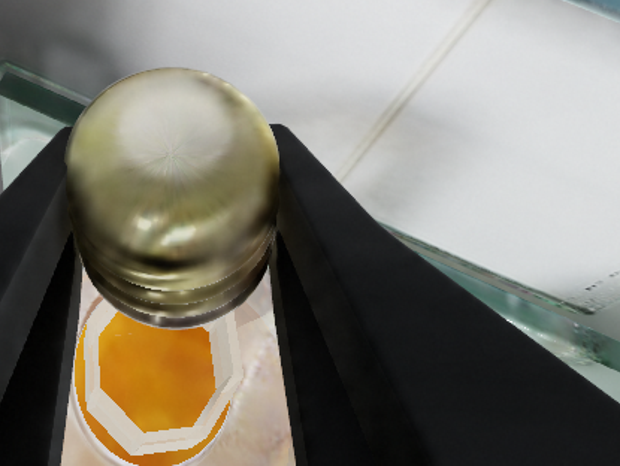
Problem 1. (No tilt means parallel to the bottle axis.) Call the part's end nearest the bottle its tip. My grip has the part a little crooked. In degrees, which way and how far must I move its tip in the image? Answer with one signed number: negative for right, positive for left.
7.6°

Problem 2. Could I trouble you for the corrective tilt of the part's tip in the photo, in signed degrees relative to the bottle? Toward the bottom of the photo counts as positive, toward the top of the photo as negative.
-4.9°

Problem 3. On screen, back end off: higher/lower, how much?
Higher, 4.9°

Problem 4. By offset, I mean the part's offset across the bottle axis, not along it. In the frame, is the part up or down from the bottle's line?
It's up from the line in the frame.

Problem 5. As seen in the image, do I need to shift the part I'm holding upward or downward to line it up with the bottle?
downward

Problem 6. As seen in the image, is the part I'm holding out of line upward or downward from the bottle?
upward
